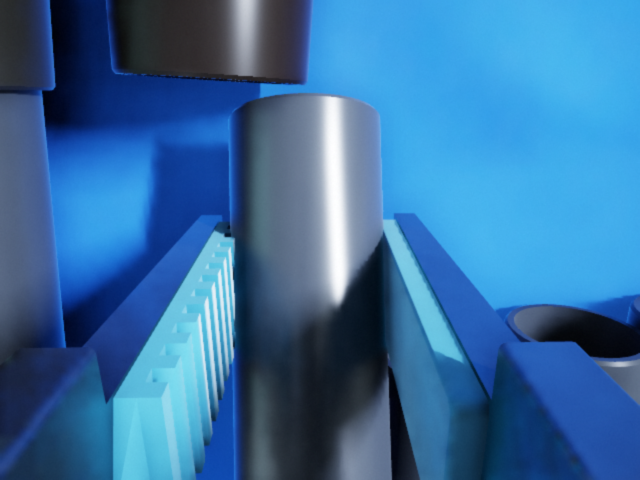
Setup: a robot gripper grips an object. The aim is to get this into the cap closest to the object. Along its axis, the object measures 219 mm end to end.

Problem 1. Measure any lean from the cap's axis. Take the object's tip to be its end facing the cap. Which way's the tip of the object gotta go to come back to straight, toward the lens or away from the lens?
Toward

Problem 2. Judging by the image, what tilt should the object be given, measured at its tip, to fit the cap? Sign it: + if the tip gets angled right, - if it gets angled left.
2.4°

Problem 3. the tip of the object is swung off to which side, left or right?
left

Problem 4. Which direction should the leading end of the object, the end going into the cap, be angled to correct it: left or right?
right

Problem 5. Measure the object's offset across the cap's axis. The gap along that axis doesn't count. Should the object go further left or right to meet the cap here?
left

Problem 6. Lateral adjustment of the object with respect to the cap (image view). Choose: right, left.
Left

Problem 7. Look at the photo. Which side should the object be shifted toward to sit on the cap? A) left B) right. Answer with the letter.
A

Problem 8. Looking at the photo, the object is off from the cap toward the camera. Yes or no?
No

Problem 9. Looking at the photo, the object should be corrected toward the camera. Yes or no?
Yes

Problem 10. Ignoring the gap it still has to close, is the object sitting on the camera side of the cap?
No
